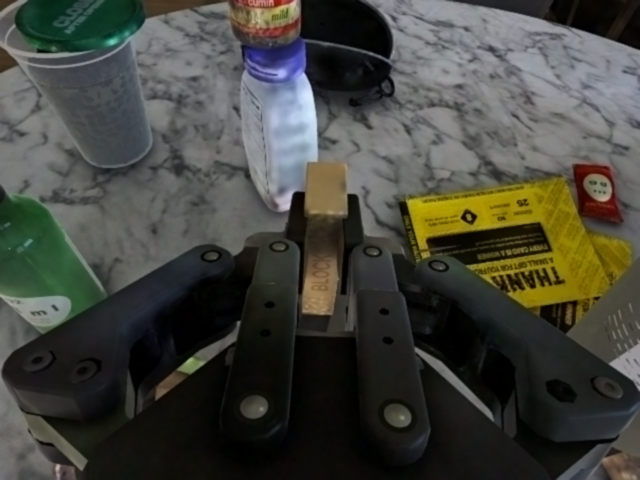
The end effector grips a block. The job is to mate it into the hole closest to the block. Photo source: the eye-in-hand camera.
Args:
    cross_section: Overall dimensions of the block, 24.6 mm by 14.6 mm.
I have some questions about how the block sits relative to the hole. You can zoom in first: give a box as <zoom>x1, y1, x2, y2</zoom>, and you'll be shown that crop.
<zoom>150, 110, 480, 440</zoom>
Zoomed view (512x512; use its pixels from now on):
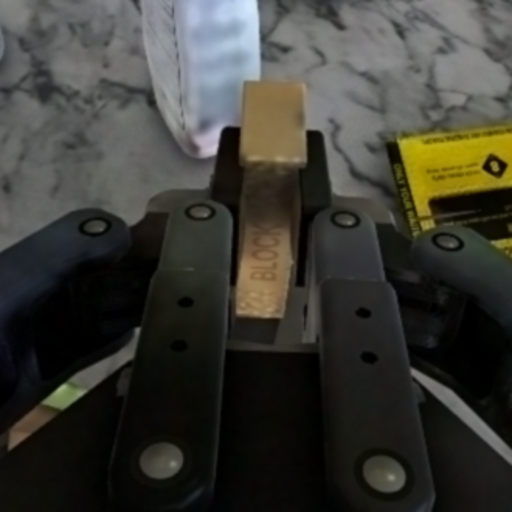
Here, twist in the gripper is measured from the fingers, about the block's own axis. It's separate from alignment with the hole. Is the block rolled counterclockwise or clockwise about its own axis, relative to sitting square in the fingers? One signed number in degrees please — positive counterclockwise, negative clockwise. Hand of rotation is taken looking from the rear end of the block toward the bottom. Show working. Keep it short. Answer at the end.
Across its bottom, its midline runs from (237, 282) to (283, 283)
Square in the fingers, that would run from (237, 281) to (283, 284)
So it's rolled about 1° counterclockwise
=> 1
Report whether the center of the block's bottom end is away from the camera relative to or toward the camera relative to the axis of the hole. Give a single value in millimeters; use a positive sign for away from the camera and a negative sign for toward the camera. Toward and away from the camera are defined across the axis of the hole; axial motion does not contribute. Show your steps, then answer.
Bottom at (260, 282), hole at (255, 307)
Gap along the axis ≈ 43.9 mm
Pushed straight in, it lands at (255, 341)
Its miss has a component of 34.4 px toward the camera
Scale that way ≈ 2.45 px/mm
Offset = 34.4 / 2.45 = 14.0 mm
=> -14.0
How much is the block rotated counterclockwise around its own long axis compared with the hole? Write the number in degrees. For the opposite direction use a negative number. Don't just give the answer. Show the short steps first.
Across its bottom, its midline runs from (237, 282) to (283, 283)
Matched to the hole, that would run from (237, 277) to (283, 288)
So it's rolled about 13° counterclockwise
=> 13
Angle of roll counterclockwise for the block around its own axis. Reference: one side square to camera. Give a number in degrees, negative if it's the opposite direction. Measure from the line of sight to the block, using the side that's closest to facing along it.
3
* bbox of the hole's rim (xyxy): [218, 267, 290, 350]
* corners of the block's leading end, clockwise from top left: (238, 248), (283, 250), (283, 319), (235, 317)
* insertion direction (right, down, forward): [-0.05, 0.59, 0.81]
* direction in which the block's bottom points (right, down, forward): [-0.04, 0.59, 0.81]
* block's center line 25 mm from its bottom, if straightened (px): (264, 239)
